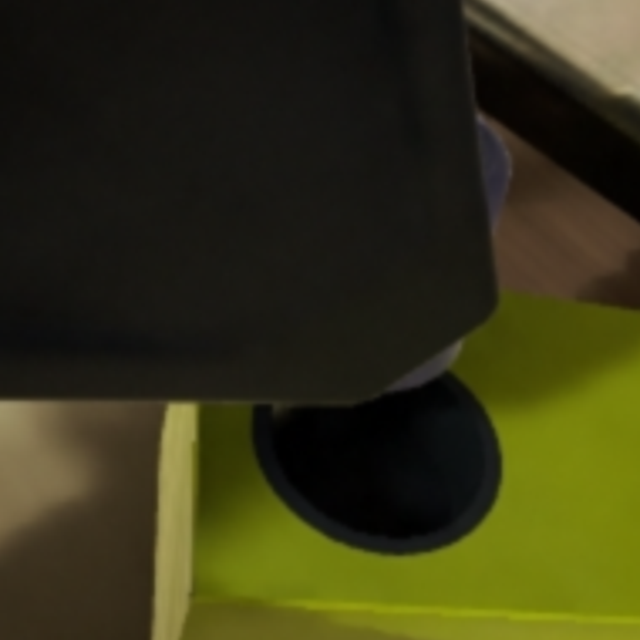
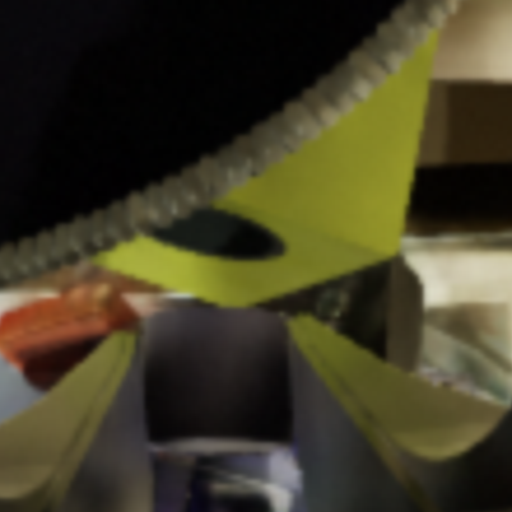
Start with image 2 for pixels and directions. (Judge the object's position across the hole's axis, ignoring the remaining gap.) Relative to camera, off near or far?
Near
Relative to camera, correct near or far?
Far
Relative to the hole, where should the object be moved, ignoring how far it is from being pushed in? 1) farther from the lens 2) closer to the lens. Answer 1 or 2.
1
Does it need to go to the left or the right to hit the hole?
left
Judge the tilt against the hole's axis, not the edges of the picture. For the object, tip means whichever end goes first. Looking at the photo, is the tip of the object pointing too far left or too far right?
It's pointing too far left.
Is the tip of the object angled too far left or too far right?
Too far left
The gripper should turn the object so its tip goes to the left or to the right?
So the tip goes to the right.
